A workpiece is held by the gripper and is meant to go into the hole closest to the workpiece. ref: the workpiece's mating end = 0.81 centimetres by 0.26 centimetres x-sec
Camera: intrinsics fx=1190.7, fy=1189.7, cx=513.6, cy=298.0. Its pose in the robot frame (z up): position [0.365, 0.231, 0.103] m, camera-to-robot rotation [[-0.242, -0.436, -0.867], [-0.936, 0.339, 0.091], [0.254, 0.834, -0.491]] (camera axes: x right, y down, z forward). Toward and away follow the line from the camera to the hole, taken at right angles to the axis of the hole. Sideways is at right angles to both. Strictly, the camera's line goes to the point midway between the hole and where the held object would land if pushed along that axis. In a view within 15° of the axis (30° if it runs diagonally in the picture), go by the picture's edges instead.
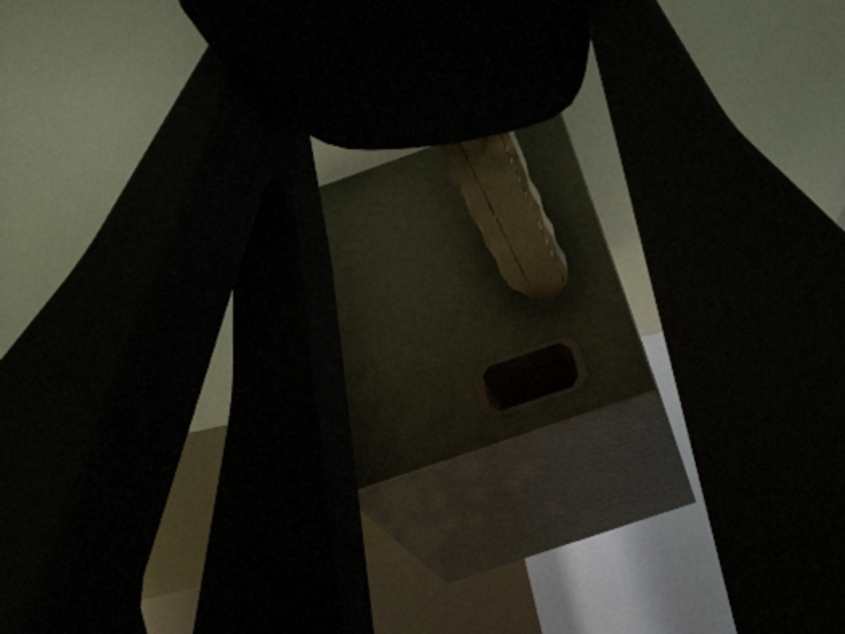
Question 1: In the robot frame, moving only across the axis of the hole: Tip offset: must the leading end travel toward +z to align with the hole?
Yes

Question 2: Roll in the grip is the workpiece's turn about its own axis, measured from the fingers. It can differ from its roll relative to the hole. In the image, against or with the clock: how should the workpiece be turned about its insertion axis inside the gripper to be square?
against the clock

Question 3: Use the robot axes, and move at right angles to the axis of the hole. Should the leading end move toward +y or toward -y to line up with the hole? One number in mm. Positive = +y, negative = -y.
5.2

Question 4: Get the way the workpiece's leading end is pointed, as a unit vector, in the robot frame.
[-1.00, 0.01, 0.04]

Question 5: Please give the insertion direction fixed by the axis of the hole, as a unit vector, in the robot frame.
[-1.00, 0.01, 0.00]

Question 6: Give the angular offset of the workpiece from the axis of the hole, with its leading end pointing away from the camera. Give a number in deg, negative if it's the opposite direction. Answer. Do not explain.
-2.1

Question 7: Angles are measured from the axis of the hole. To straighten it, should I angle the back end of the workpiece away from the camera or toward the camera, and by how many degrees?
Toward the camera, 2.1 degrees

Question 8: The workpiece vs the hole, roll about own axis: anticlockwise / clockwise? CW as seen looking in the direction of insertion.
Clockwise

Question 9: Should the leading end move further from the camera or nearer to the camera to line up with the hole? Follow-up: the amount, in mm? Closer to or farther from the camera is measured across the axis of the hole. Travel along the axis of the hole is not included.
8.5 mm nearer

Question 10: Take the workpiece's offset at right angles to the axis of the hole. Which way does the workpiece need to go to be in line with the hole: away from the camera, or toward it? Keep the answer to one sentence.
It needs to go toward the camera.

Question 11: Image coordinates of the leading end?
(546, 293)

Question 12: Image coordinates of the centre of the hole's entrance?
(529, 376)

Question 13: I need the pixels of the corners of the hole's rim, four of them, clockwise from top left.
(479, 369), (567, 339), (581, 383), (491, 414)

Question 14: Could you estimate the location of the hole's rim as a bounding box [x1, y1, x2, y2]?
[479, 339, 581, 414]

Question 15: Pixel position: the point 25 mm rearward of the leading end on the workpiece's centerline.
(495, 184)

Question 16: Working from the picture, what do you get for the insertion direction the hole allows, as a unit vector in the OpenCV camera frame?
[0.23, 0.44, 0.87]

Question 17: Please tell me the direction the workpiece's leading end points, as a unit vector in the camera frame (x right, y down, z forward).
[0.24, 0.47, 0.85]

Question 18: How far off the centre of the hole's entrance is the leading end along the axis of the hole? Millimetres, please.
1.8 mm

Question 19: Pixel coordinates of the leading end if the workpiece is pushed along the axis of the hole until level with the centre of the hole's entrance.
(549, 299)

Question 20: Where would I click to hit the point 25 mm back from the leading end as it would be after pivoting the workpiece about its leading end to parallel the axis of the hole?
(498, 191)
